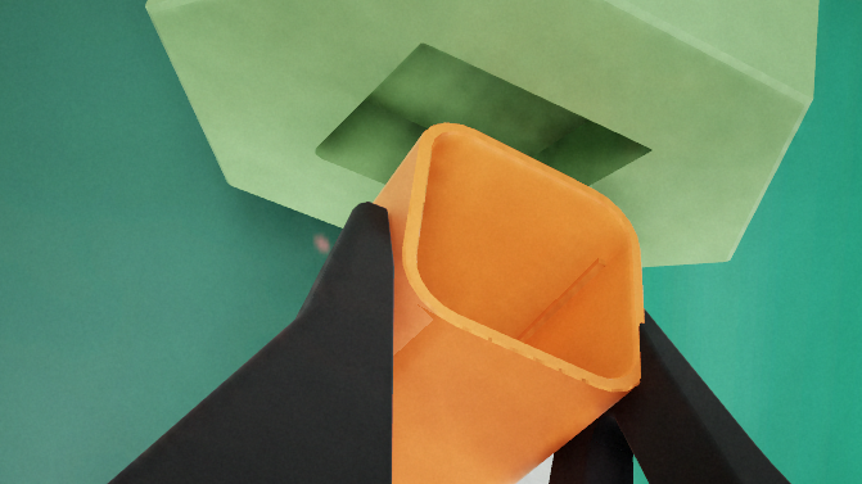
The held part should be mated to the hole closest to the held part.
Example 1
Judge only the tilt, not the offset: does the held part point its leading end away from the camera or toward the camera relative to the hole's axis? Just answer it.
Away
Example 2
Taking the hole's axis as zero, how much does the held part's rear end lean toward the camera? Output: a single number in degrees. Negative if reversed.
22
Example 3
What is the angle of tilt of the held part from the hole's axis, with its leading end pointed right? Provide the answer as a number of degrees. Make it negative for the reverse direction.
-4
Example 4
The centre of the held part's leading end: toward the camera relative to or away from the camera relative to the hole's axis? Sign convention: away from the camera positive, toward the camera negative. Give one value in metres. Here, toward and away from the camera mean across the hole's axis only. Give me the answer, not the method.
0.0063
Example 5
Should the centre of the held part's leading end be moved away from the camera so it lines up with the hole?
No
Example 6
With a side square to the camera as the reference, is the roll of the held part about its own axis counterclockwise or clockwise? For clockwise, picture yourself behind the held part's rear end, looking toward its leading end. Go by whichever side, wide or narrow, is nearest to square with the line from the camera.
Clockwise
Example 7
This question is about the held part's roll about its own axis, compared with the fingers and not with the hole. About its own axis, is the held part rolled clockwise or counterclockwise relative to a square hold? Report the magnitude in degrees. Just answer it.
Clockwise, 5 deg
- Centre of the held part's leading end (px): (467, 239)
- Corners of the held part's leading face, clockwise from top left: (447, 112), (621, 200), (483, 343), (327, 275)
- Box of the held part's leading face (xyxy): [327, 112, 621, 343]
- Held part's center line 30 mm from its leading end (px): (450, 418)
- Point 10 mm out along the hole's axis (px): (457, 217)
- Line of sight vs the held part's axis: 44 deg
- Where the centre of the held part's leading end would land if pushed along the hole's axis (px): (479, 175)
